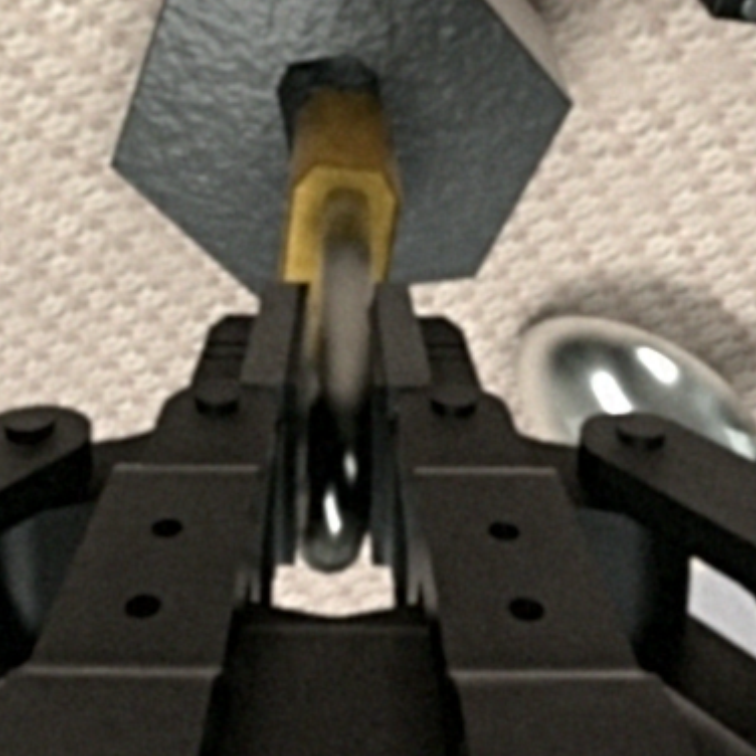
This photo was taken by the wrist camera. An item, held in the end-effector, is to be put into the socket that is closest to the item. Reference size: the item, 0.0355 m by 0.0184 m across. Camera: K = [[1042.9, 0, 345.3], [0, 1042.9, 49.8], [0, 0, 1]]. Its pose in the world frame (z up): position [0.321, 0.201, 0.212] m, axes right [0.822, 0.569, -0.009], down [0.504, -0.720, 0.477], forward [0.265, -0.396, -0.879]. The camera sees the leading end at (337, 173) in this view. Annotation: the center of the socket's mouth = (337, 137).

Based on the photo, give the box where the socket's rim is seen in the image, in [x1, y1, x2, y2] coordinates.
[276, 55, 395, 213]

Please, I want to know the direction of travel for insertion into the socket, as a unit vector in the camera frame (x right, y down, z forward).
[0.01, -0.48, 0.88]

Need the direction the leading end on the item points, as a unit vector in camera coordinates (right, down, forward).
[-0.01, -0.35, 0.94]

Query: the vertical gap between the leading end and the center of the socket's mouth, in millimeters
8 mm

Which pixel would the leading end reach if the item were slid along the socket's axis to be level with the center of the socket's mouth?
(337, 150)

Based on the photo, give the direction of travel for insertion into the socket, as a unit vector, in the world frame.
[0.00, 0.00, -1.00]

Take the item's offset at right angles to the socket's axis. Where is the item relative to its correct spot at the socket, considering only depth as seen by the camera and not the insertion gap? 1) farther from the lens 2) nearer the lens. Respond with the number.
1

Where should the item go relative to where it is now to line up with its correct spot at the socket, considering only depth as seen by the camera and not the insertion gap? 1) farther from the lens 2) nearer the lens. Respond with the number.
2

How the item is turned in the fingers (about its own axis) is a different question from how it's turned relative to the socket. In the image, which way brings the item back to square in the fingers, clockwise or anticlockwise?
anticlockwise

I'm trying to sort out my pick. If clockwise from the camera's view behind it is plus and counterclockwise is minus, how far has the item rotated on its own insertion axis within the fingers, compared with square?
7°

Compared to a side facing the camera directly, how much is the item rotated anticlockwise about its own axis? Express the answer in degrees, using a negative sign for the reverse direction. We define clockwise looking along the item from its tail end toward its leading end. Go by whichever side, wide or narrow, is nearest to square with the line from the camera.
-7

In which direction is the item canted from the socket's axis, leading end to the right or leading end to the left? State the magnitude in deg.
Left, 1°

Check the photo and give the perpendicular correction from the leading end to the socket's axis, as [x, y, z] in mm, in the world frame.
[-1.9, 2.4, 0.0]

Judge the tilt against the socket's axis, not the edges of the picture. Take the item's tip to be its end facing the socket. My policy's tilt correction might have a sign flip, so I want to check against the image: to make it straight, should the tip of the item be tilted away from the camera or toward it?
The tip should be tilted toward the camera.

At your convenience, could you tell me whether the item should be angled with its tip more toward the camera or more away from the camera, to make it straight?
Toward

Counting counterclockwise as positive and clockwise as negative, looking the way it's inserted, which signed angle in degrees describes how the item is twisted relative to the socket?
-17°

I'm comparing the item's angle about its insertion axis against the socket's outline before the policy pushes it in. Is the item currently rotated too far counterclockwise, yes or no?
No.
